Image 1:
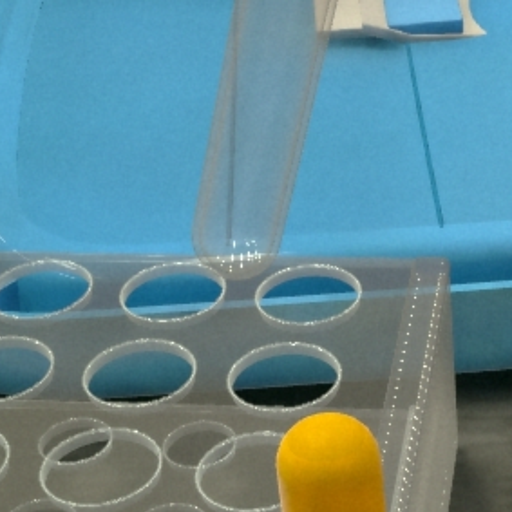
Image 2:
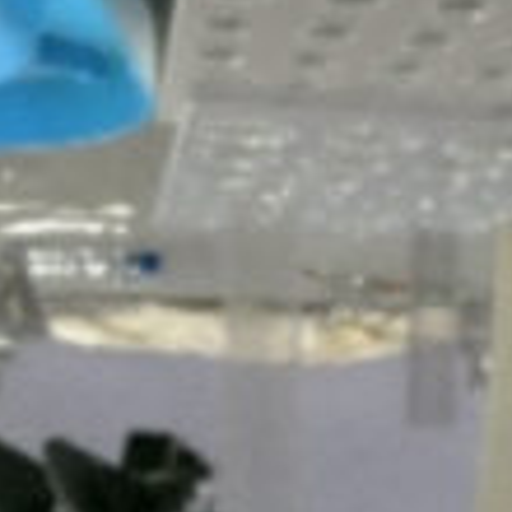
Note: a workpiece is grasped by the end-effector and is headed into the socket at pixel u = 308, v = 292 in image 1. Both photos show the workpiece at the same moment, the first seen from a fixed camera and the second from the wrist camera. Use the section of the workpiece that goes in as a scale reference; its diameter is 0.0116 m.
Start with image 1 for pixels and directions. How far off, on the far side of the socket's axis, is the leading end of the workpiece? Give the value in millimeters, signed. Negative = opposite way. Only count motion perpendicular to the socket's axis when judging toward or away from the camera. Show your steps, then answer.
Image 1: leading end at (228, 271), socket at (308, 292)
Image 2: leading end at (264, 186), socket at (248, 132)
Let g be the gap along the axis, d the offset away from image 1's camera, and s the offset to the right in image 1
s ≈ -10.2 mm
In image 1 it looks 3.9 mm out along the axis: 0.83 g + 0.55 d + 0.02 s = 3.9
In image 2 it looks 2.9 mm across the axis (right is positive): -0.99 d - 0.14 s = 2.9
Solving: g = 5.9 mm, d = -1.5 mm
=> -1.5

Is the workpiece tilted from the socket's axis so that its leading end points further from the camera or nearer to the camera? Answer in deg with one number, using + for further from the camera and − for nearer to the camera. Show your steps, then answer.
If it were straight, the workpiece would be seen about 58° from end-on
It's seen about 56° from end-on
Its tail end leans 58 - 56 = 2° nearer to the camera, so its leading end points further from the camera
=> 2
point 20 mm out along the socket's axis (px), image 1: (293, 163)
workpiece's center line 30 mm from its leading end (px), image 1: (271, 72)
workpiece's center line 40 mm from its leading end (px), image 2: (260, 440)
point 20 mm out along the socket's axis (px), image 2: (242, 270)
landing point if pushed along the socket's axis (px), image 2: (266, 147)
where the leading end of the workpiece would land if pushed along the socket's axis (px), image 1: (234, 308)
